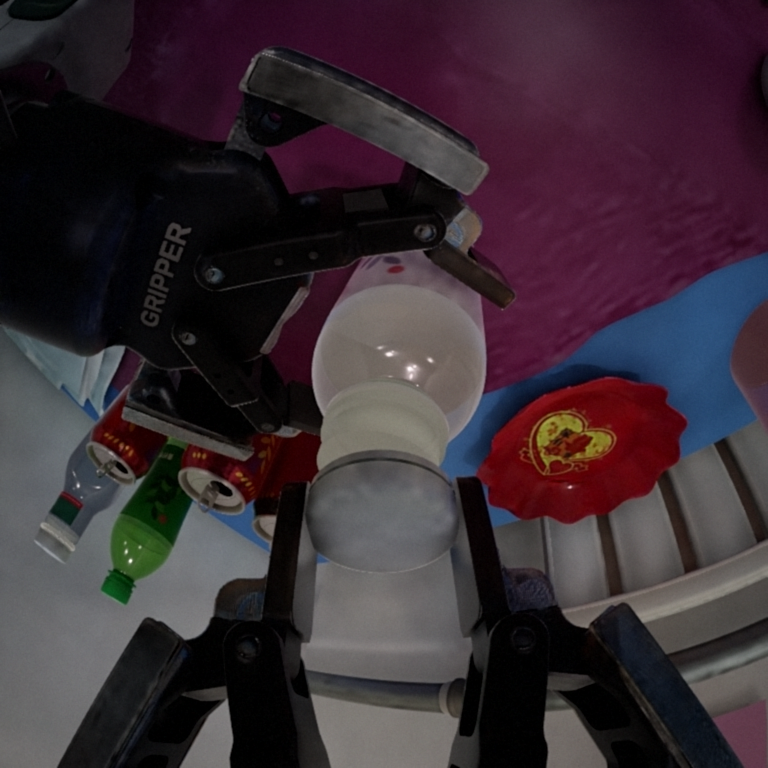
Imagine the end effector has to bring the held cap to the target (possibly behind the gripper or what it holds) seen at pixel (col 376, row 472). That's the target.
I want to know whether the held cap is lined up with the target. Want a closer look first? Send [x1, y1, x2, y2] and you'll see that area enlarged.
[240, 380, 540, 680]
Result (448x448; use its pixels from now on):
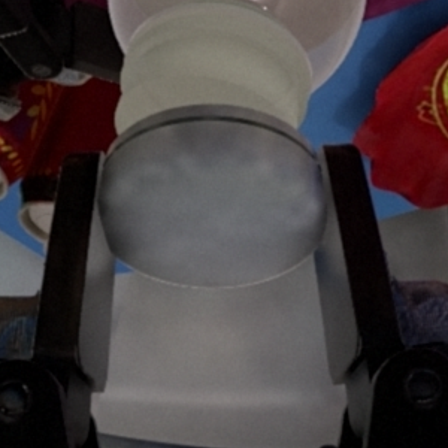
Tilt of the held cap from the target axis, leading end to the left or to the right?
Left
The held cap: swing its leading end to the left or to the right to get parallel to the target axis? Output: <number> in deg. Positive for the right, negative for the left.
7
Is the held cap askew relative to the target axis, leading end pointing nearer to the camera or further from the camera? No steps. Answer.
Further
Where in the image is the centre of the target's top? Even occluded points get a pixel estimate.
[203, 138]
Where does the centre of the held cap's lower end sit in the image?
[211, 183]
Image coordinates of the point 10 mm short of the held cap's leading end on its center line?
[211, 228]
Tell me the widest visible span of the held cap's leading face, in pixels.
218 px
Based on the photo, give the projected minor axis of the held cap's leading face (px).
139 px
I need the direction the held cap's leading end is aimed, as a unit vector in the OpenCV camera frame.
[0.01, -0.54, 0.84]
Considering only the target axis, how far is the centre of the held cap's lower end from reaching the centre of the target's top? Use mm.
9.8 mm
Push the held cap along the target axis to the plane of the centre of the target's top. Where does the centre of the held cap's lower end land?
[219, 140]
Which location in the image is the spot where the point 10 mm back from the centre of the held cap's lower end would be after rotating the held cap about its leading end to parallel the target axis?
[202, 231]
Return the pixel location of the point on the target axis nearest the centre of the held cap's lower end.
[195, 180]
